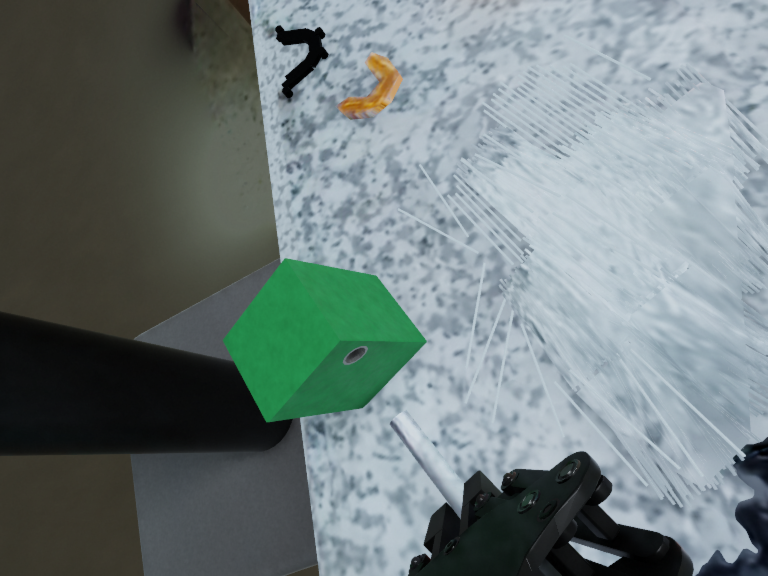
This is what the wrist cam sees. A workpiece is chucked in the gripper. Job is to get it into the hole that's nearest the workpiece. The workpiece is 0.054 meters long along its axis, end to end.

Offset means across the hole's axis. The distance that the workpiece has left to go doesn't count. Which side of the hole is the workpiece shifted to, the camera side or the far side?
The camera side, 4 mm.
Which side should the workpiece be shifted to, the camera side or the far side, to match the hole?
The far side, 4 mm.
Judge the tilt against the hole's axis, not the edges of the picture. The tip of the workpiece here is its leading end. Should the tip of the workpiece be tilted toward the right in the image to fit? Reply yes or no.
yes
